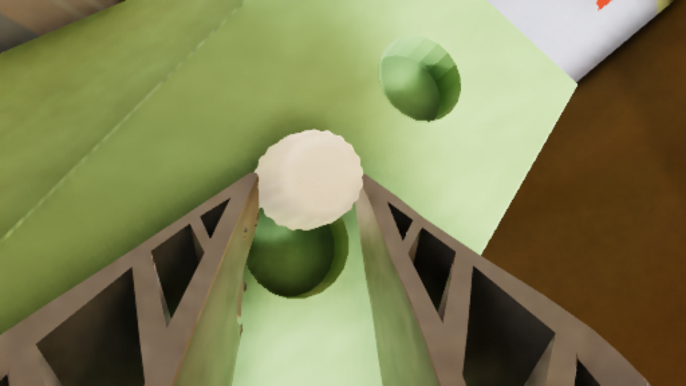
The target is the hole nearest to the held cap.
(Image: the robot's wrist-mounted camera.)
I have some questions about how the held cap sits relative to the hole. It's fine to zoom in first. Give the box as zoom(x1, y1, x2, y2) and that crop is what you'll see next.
zoom(150, 20, 510, 380)
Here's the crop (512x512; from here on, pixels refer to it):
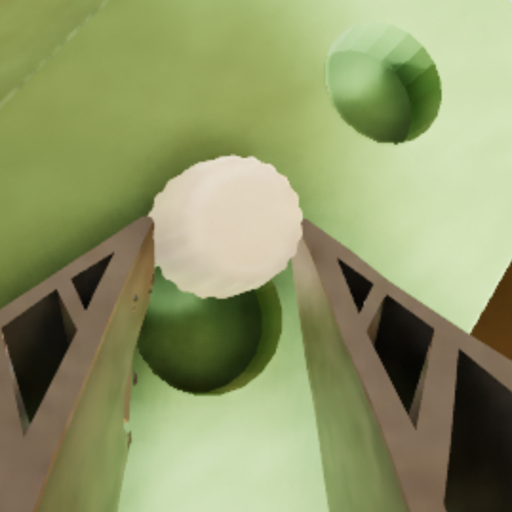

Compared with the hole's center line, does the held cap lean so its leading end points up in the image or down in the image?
Up

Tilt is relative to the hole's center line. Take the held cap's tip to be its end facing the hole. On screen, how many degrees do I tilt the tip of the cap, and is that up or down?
6°, down

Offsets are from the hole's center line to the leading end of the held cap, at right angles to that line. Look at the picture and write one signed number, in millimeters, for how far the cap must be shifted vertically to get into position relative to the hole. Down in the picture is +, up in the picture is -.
+9.8 mm

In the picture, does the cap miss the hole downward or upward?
It misses upward in the picture.

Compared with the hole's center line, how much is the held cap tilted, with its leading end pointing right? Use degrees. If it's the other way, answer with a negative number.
0

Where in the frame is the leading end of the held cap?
(214, 231)

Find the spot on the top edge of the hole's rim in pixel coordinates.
(211, 242)

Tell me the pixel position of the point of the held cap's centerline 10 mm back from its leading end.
(235, 222)

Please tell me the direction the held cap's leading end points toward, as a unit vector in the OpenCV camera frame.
[-0.31, 0.07, 0.95]

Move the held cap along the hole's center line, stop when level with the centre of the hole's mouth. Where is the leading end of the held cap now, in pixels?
(211, 233)

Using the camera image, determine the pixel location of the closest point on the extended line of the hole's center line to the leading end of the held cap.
(212, 316)

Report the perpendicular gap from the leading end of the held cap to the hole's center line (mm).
9.8 mm

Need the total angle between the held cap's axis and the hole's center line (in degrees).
6°
